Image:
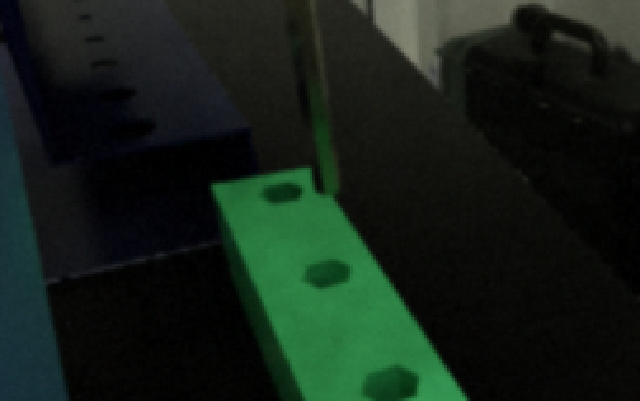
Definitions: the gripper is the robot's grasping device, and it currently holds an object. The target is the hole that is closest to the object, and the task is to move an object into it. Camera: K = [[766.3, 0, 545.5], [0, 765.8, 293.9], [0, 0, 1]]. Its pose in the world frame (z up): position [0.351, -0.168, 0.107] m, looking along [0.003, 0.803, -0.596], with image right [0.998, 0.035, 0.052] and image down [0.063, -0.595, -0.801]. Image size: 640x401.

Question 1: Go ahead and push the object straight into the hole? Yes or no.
No. Move the object 2.0 mm left and 2.8 mm closer to the camera. Then push it straight in.
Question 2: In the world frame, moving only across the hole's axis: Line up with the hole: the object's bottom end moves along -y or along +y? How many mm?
-y, 3.3 mm
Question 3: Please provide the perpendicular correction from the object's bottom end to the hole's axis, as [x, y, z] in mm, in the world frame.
[-1.0, -3.3, 0.0]
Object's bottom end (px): [328, 192]
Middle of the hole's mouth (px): [327, 273]
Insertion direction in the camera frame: [-0.05, 0.80, 0.60]
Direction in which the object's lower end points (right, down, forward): [-0.07, 0.81, 0.58]
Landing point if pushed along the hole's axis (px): [337, 264]
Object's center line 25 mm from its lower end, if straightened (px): [308, 49]
